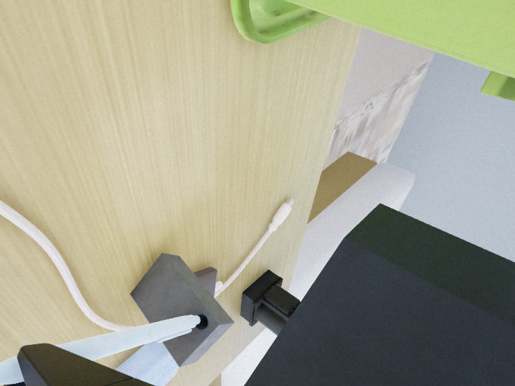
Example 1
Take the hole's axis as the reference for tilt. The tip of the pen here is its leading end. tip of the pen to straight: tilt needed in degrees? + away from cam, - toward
-5°

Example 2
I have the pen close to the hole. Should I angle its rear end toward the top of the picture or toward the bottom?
Top

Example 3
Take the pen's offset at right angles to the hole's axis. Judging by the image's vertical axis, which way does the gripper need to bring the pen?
Down

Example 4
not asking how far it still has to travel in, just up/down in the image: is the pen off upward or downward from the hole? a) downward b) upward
b

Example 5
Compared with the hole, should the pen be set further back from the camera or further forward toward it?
Further forward

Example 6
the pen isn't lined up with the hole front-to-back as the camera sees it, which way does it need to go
forward, toward the camera

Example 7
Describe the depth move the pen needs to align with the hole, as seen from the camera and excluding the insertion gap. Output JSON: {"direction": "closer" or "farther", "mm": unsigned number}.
{"direction": "closer", "mm": 2.7}
